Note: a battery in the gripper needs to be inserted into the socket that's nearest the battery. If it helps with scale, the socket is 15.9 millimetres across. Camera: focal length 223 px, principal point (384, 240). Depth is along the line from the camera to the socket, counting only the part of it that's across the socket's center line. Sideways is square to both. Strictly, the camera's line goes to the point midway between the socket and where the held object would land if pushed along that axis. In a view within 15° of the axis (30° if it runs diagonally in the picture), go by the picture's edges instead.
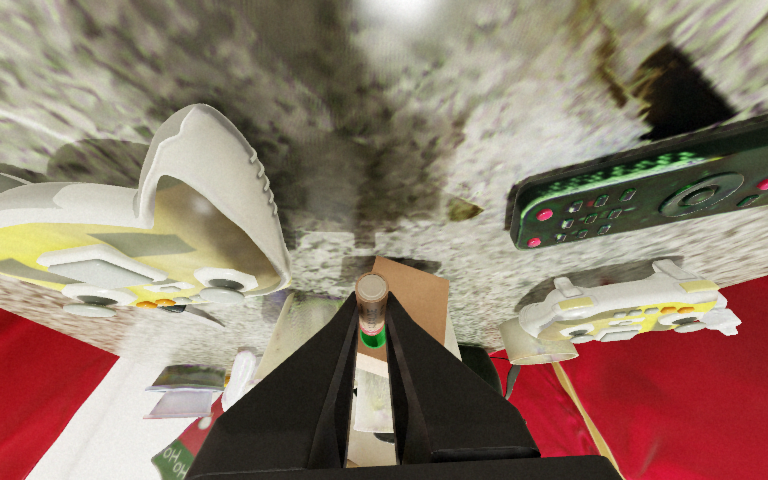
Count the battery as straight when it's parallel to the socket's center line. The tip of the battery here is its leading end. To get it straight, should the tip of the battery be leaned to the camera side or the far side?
Lean it 5° to the camera side.
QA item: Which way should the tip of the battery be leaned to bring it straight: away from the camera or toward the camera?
The tip should be leaned 5° toward the camera.
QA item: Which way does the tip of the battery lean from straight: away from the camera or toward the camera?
The tip leans 5° away from the camera.
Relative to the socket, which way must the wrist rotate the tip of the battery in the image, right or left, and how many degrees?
Left, 8 degrees
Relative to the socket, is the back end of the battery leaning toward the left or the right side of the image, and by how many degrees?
Toward the left side, 8 degrees
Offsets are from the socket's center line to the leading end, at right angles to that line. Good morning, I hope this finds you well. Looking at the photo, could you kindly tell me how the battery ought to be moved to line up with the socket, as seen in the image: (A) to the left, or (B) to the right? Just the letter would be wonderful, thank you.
B
